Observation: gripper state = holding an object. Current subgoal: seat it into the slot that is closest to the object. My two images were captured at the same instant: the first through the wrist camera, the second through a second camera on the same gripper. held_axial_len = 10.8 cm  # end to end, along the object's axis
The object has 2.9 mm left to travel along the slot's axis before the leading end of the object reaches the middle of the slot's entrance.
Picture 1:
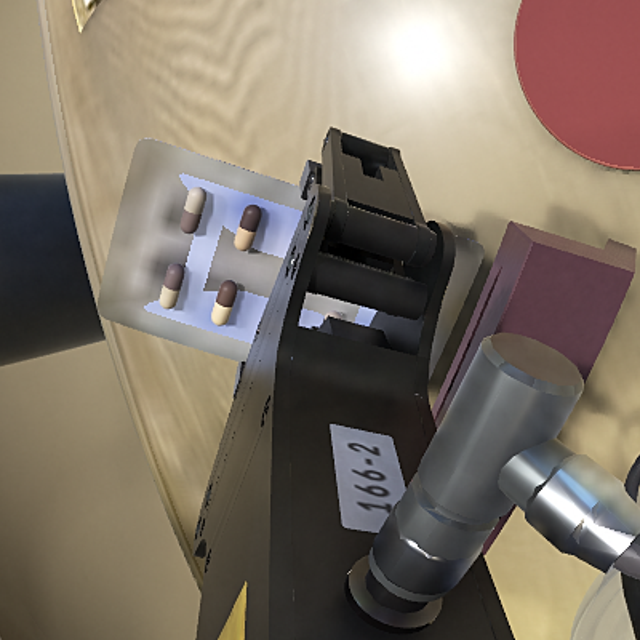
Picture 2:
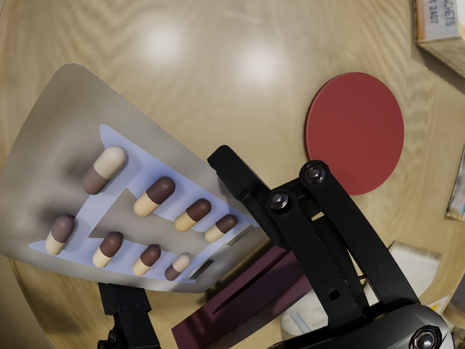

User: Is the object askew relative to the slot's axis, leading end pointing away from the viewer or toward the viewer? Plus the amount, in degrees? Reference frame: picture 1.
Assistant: 7° away
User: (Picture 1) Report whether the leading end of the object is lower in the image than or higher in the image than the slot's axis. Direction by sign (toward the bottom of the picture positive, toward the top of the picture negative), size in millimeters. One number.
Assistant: -6.9
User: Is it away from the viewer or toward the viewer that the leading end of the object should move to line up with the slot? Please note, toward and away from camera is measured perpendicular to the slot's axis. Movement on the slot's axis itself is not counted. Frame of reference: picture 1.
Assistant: Toward
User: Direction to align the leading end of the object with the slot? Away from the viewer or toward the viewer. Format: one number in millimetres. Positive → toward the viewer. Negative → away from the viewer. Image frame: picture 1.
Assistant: 9.6
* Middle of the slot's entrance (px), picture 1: (464, 355)
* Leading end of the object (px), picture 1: (452, 329)
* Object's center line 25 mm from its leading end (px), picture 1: (379, 310)
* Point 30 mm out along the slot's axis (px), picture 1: (369, 330)
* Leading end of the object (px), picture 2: (241, 261)
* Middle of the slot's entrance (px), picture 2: (251, 282)
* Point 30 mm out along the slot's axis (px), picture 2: (212, 274)
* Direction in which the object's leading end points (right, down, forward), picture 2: [0.51, 0.42, 0.75]
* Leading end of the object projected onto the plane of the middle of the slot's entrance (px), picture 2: (244, 262)
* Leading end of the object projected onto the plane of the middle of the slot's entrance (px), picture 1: (460, 331)
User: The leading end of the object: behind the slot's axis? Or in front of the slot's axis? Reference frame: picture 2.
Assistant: Behind
